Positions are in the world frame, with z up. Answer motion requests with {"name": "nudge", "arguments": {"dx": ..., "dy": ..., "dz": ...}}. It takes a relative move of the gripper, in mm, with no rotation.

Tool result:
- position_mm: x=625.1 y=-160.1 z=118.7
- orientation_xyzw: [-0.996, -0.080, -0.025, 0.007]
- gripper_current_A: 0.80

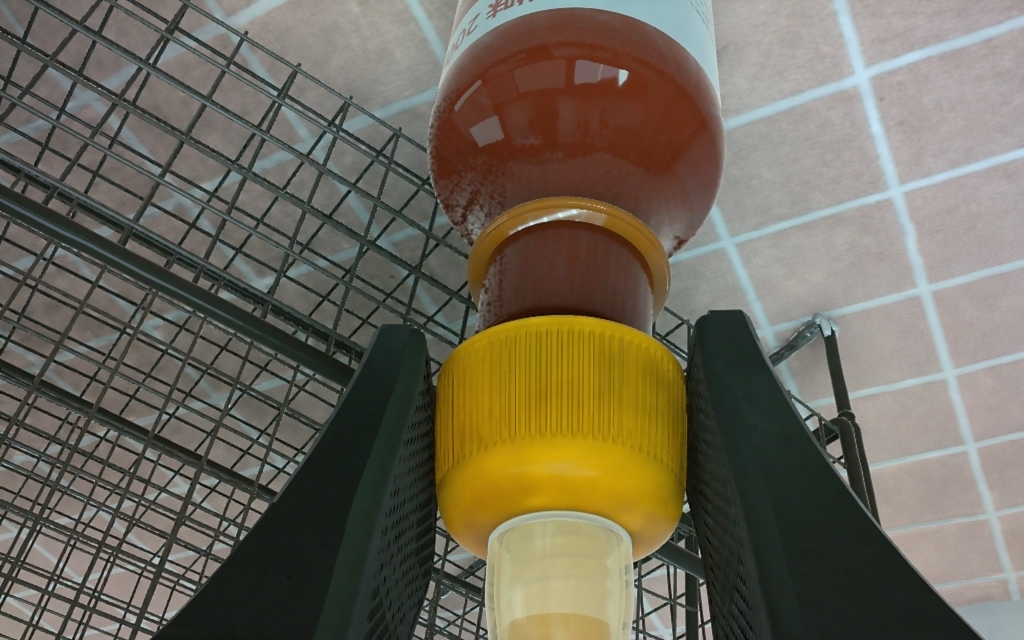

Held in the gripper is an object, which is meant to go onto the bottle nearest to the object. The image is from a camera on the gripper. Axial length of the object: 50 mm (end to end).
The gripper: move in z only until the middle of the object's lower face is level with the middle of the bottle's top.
{"name": "nudge", "arguments": {"dx": 0.0, "dy": 0.0, "dz": -5.0}}

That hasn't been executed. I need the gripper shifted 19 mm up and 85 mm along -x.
{"name": "nudge", "arguments": {"dx": -85.0, "dy": 0.0, "dz": 19.0}}
